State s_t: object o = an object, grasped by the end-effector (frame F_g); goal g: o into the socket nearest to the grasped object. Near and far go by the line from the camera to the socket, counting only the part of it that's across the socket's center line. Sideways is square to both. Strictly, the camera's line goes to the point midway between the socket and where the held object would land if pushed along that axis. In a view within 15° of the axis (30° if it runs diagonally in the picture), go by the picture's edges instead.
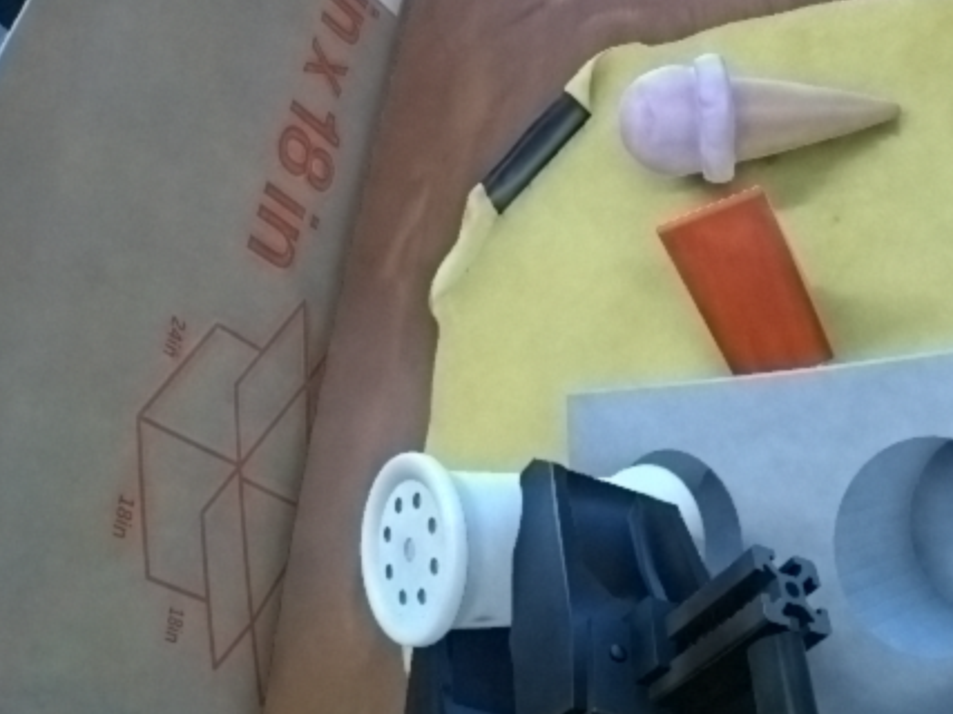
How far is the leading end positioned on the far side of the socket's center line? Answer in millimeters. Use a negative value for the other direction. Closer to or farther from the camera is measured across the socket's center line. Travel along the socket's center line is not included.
3.7
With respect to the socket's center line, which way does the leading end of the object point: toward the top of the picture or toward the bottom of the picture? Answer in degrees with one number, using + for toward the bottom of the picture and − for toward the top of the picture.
5
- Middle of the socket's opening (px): (670, 539)
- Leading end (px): (646, 544)
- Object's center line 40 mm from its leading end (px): (456, 550)
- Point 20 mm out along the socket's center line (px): (587, 553)
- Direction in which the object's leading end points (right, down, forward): [0.79, 0.21, 0.57]
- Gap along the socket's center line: 2.4 mm
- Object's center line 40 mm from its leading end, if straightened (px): (462, 571)
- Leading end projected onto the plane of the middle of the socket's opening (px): (655, 543)
